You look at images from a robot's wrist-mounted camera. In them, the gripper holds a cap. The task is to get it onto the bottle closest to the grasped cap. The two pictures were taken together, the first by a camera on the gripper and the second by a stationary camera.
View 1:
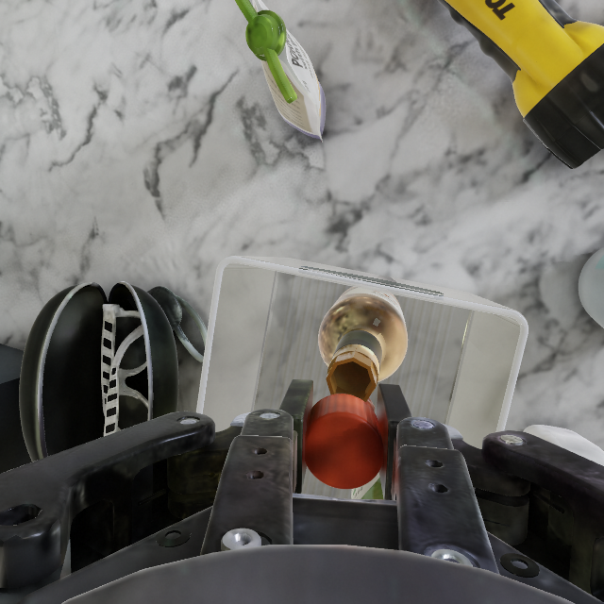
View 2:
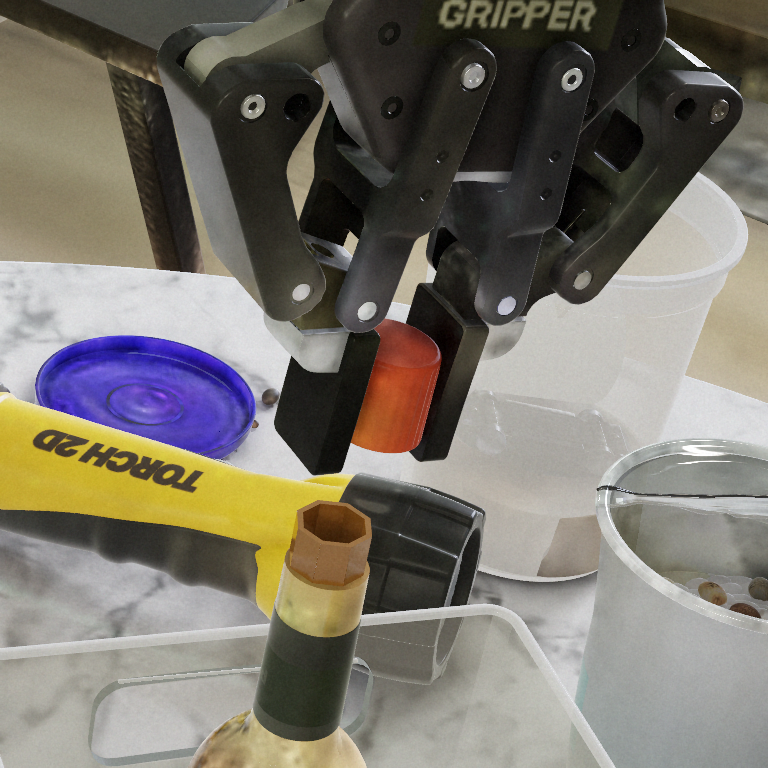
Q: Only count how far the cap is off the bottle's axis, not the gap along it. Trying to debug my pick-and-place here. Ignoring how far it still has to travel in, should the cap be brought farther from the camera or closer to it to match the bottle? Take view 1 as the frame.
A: Closer
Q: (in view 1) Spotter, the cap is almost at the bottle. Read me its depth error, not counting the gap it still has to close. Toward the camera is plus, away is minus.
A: -5.9 mm
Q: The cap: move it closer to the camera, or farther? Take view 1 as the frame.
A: Closer
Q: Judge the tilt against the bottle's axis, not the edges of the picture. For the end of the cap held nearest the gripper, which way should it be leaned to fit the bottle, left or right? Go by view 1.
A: left
